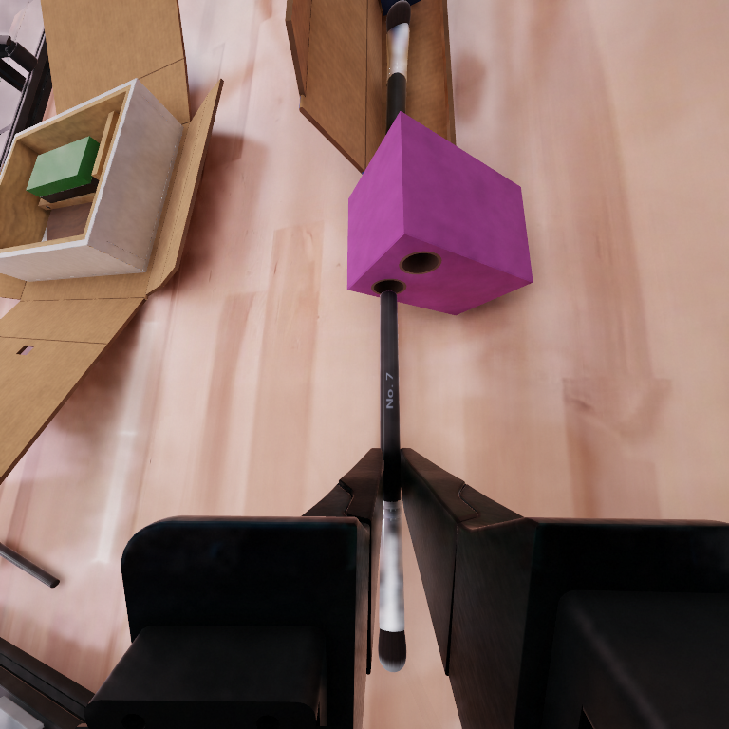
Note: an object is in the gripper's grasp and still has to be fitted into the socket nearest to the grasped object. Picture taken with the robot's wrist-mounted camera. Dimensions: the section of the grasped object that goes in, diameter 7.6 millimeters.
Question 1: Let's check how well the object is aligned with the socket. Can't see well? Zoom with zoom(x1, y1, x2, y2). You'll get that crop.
zoom(330, 250, 450, 370)
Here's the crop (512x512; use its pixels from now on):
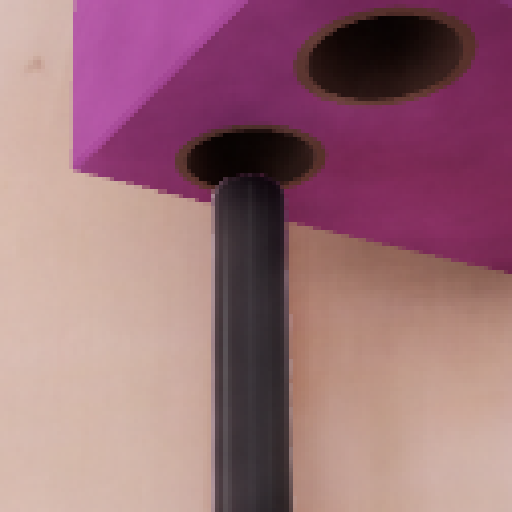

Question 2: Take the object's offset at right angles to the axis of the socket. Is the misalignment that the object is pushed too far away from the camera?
No

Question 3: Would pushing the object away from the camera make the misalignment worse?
No

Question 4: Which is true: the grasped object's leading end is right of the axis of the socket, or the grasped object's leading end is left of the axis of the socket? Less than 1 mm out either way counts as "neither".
neither
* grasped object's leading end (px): [248, 178]
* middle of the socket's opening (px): [250, 161]
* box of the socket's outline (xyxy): [186, 129, 315, 189]
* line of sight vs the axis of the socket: 63°

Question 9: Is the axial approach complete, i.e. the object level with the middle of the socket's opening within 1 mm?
no
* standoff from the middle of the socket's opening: 3 mm
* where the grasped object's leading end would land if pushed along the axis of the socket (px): [248, 146]
